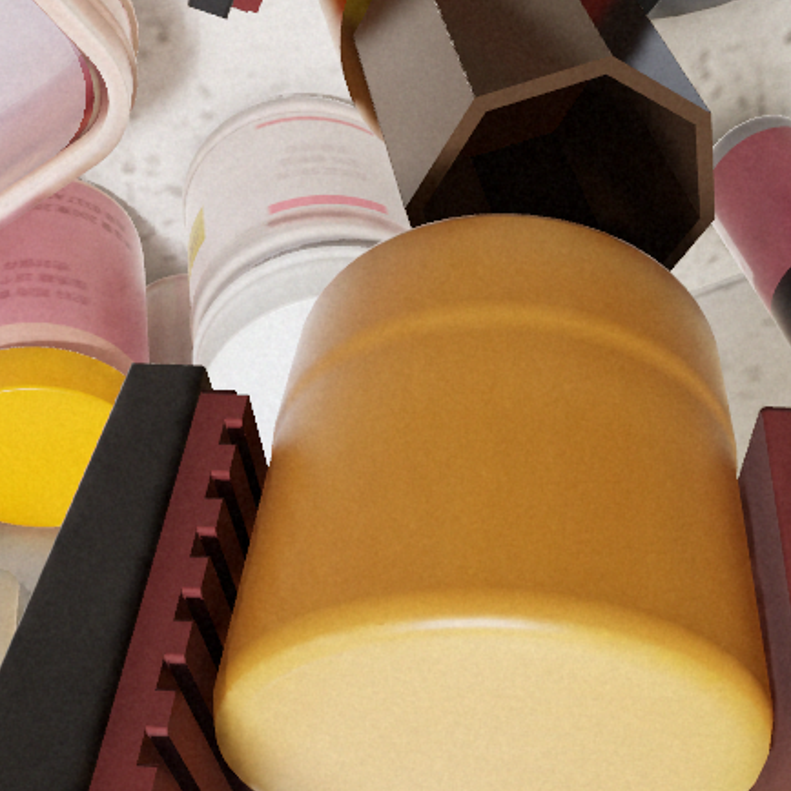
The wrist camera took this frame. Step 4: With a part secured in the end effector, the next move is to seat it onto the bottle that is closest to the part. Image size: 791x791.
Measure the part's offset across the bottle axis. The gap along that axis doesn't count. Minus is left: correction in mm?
9.5 mm
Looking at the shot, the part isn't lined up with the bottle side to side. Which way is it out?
Left
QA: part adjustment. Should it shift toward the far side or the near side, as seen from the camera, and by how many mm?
Near side, 1.0 mm
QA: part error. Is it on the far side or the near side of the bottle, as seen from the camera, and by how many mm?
Far side, 1.0 mm
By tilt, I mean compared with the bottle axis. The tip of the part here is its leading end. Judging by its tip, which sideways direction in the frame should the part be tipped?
Left
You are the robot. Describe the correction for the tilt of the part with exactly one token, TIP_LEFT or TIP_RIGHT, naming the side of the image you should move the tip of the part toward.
TIP_LEFT
